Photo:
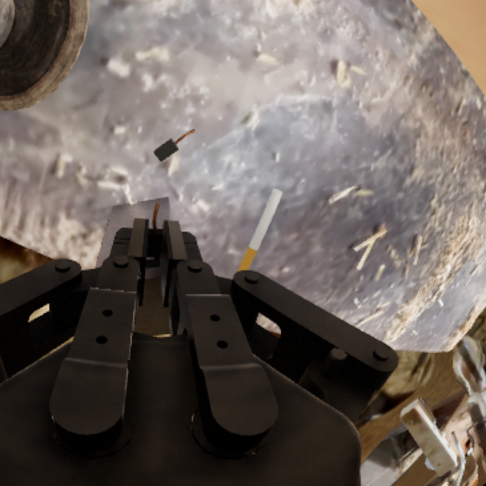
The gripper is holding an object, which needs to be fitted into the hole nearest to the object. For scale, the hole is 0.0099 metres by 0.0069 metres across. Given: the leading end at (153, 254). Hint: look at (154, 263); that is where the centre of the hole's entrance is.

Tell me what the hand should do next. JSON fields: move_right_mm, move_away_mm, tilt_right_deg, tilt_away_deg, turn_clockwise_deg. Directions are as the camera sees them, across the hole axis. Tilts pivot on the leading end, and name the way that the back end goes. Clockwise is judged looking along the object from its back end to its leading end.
{"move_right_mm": -0.4, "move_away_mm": -3.0, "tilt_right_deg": -15, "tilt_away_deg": 5, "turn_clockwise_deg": 0}

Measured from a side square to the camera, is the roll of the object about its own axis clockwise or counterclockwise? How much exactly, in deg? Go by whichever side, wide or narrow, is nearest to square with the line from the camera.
Hard to tell from this view: probably between 11° clockwise and 21° counterclockwise. A closer look or another angle would help.

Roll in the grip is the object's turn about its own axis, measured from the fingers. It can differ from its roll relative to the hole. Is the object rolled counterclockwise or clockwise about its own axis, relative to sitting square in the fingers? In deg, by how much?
Can't tell exactly from this view: somewhere between 21° clockwise and 11° counterclockwise. I'd look again from closer, or from another side.

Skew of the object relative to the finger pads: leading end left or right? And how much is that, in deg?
0°

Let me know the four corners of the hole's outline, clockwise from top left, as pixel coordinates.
(144, 260), (164, 257), (164, 266), (143, 268)

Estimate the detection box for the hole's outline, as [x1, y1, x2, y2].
[143, 257, 164, 268]

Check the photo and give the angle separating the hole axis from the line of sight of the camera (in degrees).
53°

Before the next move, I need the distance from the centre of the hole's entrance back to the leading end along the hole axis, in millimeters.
2.9 mm

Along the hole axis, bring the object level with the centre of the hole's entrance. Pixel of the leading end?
(154, 259)
